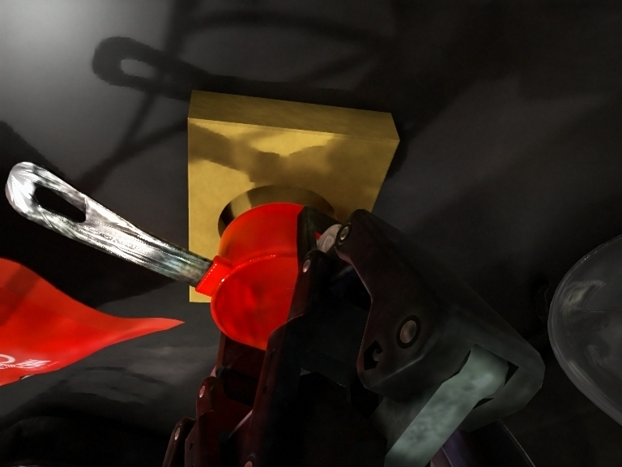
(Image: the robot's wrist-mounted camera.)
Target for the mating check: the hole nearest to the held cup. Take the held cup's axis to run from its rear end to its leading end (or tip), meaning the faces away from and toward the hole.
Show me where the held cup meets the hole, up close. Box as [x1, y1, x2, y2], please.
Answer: [120, 90, 380, 350]
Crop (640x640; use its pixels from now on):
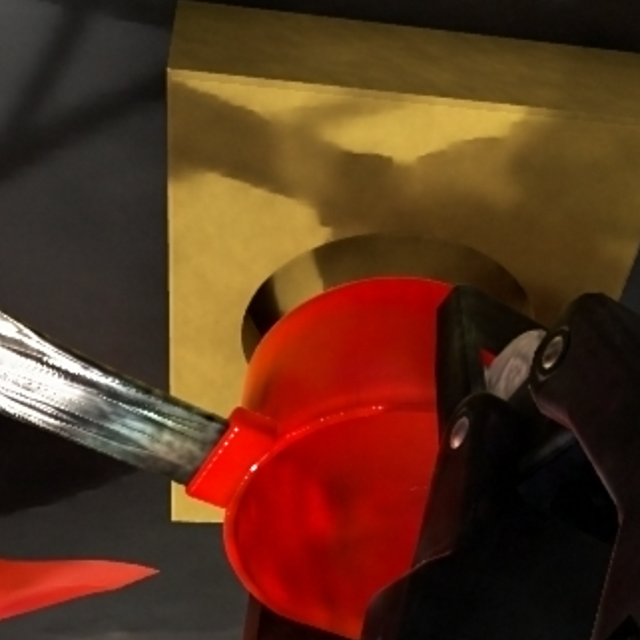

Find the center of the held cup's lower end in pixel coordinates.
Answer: [393, 389]

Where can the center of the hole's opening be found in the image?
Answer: [390, 340]

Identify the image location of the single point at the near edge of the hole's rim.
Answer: [384, 232]

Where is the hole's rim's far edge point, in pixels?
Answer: [394, 430]

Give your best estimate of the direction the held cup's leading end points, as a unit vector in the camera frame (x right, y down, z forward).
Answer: [-0.09, -0.62, 0.78]

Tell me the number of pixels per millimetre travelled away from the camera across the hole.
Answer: 3.7

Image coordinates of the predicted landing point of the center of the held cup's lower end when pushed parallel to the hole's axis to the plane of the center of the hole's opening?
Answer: [390, 341]

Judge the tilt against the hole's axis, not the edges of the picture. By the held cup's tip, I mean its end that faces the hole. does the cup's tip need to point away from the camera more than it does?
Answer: no

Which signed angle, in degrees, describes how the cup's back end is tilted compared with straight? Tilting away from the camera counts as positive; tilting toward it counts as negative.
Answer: -10°
